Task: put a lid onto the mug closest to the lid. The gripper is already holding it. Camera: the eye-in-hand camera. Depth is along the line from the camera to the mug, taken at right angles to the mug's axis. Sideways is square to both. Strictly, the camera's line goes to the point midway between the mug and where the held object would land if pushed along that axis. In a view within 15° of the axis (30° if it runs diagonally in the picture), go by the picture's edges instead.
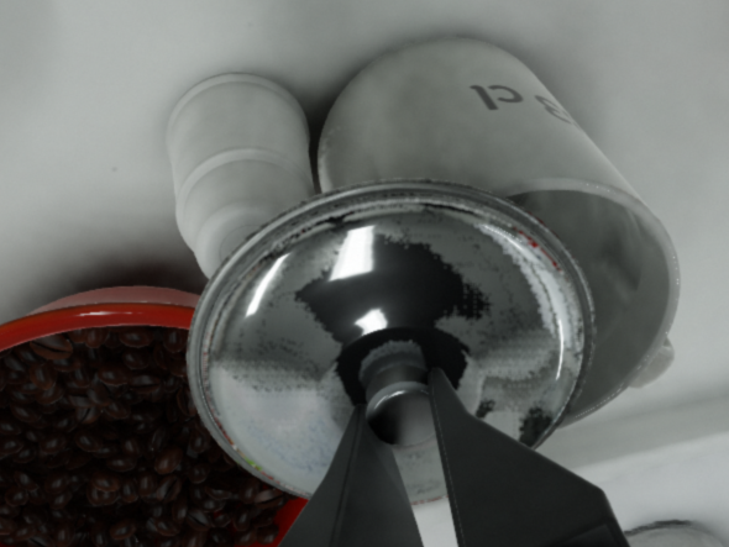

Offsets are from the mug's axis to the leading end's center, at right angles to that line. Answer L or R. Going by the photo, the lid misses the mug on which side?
L

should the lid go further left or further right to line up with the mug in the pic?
further right

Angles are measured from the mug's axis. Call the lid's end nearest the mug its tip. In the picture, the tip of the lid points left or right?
right

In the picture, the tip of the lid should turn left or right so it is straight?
left

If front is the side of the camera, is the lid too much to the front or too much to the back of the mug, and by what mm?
Too much to the front, 13.7 mm.

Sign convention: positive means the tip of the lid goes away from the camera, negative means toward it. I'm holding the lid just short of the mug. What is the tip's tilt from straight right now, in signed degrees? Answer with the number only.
2

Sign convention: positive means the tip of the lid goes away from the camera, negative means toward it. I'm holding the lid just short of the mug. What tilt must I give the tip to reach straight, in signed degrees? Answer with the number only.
-2

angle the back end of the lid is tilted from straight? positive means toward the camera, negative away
+2°
